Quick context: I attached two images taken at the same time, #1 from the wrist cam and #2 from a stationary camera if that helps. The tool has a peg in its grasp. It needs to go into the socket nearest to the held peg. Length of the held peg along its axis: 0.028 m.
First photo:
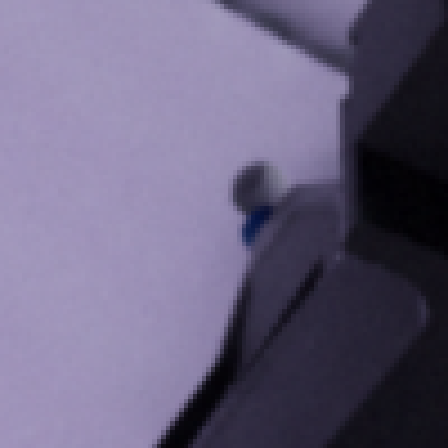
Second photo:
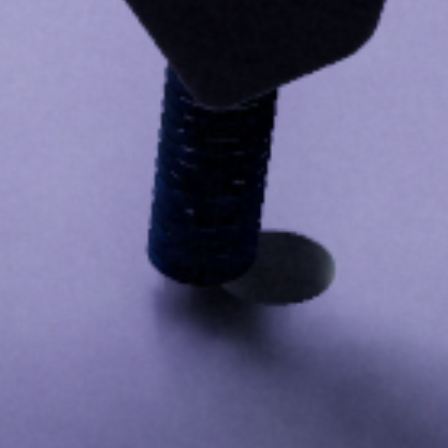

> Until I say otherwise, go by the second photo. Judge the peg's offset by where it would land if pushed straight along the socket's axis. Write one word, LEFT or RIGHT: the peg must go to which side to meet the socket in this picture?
RIGHT
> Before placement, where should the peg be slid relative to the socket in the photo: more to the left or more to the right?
It should be slid more to the right.
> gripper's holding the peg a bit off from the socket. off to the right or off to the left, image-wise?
to the left
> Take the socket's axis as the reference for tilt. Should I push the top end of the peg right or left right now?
Left
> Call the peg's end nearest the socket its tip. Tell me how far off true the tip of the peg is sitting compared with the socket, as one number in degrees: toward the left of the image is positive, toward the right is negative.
5°
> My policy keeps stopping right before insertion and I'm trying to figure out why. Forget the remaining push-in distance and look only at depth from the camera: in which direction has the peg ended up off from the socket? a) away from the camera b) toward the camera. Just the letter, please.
b
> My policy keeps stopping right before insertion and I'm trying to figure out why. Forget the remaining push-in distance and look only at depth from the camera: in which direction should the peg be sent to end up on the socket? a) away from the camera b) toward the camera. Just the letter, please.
a
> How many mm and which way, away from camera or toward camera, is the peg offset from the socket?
2 mm toward the camera.
